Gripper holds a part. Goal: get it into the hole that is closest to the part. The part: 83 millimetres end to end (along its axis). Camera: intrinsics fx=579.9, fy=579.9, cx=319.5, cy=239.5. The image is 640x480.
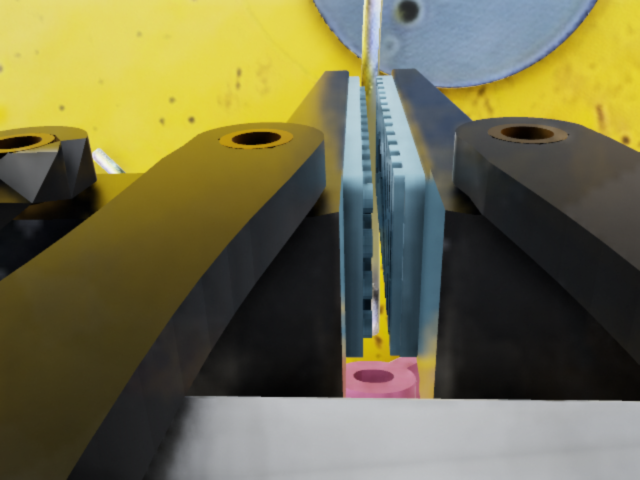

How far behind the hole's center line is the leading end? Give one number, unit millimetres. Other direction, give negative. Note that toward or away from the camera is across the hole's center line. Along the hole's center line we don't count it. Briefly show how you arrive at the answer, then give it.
Leading end at [371, 332], hole at [373, 375]
Gap along the axis ≈ 9.0 mm
Pushed straight in, it lands at [370, 369]
Its miss has a component of 6.3 px away from the viewer
Scale that way ≈ 1.67 px/mm
Offset = 6.3 / 1.67 = 3.8 mm
=> 3.8
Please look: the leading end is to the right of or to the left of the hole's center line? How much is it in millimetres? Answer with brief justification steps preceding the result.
Leading end at [371, 332], hole at [373, 375]
Gap along the axis ≈ 9.0 mm
Pushed straight in, it lands at [370, 369]
Its miss has a component of 3.1 px to the left
Scale that way ≈ 4.37 px/mm
Offset = 3.1 / 4.37 = 0.7 mm
=> Left, 0.7 mm
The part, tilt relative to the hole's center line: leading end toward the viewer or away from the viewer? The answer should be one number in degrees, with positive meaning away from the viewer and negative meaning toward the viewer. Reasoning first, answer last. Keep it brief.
If it were straight, the part would be seen about 72° from end-on
It's seen about 56° from end-on
Its back end leans 72 - 56 = 16° toward the viewer, so its leading end points away from the viewer
=> 16
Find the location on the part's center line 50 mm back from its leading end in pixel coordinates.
[375, 116]
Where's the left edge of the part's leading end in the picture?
[364, 332]
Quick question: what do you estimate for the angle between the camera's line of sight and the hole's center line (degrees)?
68°
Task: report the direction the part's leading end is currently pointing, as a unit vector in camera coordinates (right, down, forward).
[0.02, 0.91, 0.42]
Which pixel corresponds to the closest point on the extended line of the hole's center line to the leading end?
[374, 338]
